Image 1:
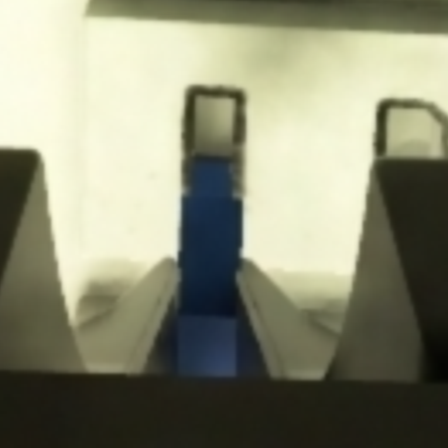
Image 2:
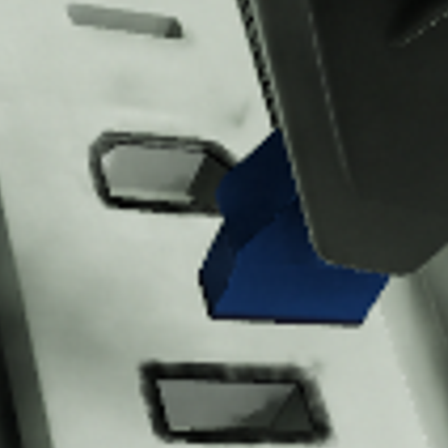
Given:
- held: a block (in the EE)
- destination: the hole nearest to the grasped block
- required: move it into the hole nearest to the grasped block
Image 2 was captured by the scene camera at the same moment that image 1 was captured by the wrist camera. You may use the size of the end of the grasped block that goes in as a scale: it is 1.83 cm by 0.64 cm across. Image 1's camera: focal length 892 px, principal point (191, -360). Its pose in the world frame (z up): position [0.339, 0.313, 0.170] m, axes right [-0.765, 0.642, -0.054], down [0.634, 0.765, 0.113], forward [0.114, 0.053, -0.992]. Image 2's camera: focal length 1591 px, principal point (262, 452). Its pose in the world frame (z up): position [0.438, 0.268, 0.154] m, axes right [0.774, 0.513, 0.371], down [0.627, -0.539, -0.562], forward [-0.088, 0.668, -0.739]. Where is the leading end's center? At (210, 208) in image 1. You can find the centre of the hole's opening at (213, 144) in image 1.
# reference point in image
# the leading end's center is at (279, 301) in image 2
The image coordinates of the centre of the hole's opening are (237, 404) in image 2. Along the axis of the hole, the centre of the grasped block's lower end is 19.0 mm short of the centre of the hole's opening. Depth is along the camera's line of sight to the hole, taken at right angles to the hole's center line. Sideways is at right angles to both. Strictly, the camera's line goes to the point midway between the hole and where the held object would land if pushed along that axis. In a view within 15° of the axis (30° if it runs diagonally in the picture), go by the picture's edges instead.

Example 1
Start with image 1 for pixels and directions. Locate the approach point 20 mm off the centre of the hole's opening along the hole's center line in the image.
(209, 226)
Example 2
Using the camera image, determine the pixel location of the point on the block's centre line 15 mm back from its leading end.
(208, 281)
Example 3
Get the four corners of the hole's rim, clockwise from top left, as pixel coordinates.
(194, 95), (235, 98), (232, 193), (191, 190)
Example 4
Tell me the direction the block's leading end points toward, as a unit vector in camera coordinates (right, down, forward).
[0.04, -0.09, 1.00]
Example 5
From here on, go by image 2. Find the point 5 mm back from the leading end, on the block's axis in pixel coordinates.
(296, 271)
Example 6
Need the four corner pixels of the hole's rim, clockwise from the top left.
(155, 375), (300, 380), (316, 431), (169, 429)
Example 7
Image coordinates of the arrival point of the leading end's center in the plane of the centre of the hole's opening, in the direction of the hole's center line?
(218, 403)
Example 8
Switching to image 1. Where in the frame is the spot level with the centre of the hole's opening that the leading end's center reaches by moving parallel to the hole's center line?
(213, 132)
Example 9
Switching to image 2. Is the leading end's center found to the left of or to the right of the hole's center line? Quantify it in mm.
2 mm left
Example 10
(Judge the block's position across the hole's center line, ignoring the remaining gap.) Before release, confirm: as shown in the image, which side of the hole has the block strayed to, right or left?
Left
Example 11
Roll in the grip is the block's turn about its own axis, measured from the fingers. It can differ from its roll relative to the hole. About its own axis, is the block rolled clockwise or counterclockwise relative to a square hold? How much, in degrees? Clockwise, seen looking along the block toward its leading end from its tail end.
2° clockwise
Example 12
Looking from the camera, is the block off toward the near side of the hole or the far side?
Near side
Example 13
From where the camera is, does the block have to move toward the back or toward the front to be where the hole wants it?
back
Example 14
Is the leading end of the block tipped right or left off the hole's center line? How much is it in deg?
2° right
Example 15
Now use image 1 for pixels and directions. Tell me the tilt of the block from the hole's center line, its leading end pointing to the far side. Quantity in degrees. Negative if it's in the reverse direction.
1
